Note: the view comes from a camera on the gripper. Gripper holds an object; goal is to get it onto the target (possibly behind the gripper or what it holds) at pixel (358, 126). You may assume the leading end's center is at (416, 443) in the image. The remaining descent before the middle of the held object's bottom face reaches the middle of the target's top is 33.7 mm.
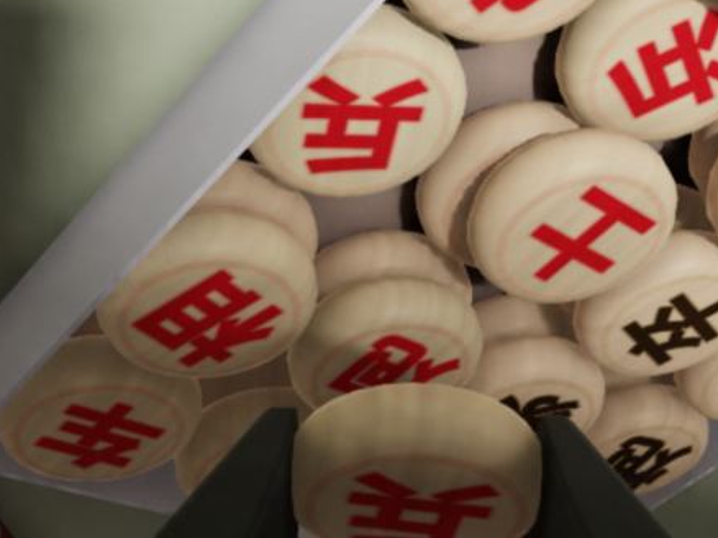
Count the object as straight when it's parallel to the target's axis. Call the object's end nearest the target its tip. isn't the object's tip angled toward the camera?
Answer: no

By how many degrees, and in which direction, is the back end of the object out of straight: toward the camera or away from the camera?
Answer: 2°, toward the camera

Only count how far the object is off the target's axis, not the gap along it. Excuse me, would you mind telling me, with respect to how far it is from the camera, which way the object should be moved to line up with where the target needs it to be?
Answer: Nearer the camera

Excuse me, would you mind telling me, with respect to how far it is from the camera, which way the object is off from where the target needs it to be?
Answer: Too far from the camera

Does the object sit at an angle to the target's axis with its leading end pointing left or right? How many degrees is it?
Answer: right, 12°

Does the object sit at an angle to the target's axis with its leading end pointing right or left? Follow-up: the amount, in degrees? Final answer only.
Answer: right, 12°
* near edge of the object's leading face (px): (399, 372)
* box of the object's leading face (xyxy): [294, 373, 537, 504]
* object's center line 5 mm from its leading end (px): (415, 487)
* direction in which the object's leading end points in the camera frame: [0.02, -0.72, 0.70]
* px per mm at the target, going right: 8.7
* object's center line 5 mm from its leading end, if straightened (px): (426, 486)
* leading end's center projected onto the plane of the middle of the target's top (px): (361, 211)
